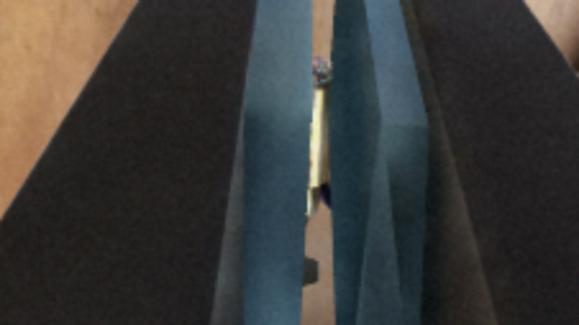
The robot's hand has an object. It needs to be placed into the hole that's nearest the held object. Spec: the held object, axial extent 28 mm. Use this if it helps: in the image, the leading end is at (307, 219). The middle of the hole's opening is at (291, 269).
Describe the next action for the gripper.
Tilt the object's rear end 26° away from the camera, pivoting on its leading end. Shift the object 0.16 cm left and 0.59 cm toward the camera. Then push it straight in.

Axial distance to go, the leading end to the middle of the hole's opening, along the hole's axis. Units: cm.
0.33 cm

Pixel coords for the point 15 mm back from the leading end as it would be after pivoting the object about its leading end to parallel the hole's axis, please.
(313, 113)

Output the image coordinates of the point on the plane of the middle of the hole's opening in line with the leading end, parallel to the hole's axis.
(306, 241)
